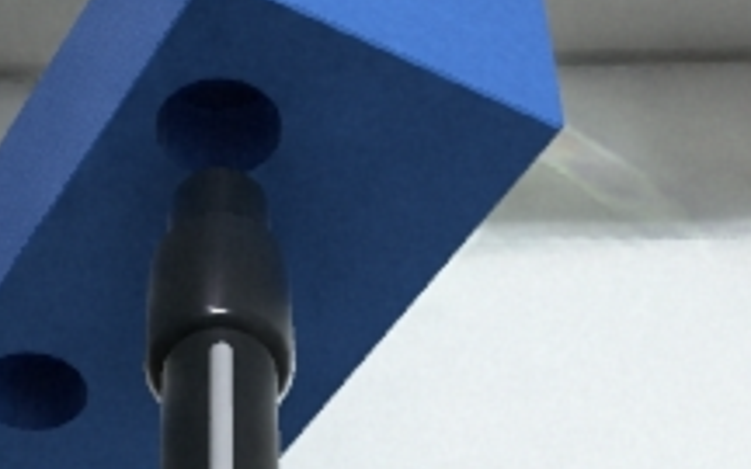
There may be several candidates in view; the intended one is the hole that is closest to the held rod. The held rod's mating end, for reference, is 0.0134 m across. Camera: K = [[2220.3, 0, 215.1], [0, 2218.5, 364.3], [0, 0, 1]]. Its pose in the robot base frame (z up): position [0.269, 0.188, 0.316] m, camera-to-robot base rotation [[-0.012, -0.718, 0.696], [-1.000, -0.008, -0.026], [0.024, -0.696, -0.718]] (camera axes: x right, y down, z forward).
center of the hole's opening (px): (218, 128)
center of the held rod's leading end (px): (219, 206)
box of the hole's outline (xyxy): [155, 79, 281, 176]
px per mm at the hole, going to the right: 7.4
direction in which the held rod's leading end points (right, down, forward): [0.00, -0.56, 0.83]
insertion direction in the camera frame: [0.00, -0.72, 0.70]
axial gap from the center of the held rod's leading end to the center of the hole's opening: 8.5 mm
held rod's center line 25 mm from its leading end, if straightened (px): (219, 339)
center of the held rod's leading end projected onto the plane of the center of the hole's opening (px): (219, 165)
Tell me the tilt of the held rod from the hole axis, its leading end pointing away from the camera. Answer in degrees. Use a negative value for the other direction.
12
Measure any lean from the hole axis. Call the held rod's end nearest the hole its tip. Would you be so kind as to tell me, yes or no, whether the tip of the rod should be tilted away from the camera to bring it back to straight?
No
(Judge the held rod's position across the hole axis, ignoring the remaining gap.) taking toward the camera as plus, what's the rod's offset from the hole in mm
-6.4 mm
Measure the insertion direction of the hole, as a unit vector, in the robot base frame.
[1.00, -0.01, 0.00]
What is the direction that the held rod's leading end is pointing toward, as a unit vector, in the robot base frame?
[0.98, -0.02, -0.20]
